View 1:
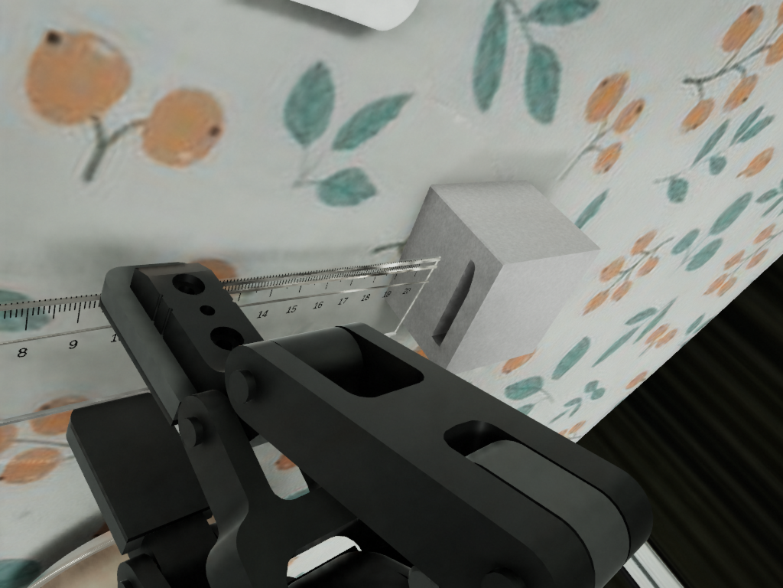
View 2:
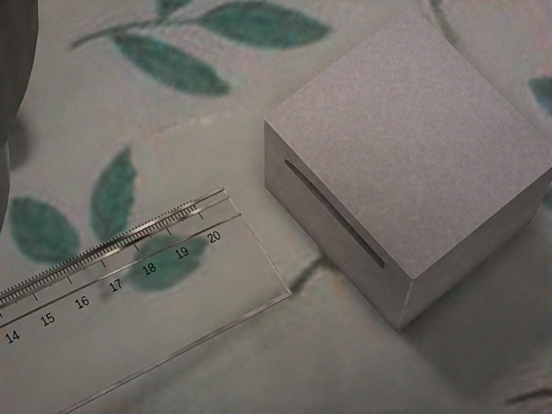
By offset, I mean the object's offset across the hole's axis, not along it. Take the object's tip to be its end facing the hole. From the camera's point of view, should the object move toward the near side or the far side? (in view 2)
Toward the near side.
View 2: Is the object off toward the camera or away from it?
away
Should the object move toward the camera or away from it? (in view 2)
toward
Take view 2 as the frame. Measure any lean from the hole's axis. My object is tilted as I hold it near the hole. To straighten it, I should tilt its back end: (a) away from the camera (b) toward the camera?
a
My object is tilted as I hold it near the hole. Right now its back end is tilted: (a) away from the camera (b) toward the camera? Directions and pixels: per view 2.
b
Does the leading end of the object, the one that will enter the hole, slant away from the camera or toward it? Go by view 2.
away
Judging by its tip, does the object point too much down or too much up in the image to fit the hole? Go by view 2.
down
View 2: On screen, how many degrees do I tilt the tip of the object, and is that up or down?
10°, up
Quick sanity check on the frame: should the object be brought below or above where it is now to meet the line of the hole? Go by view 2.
Below
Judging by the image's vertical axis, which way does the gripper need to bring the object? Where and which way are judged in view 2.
Down
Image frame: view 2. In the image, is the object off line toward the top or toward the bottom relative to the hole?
Toward the top
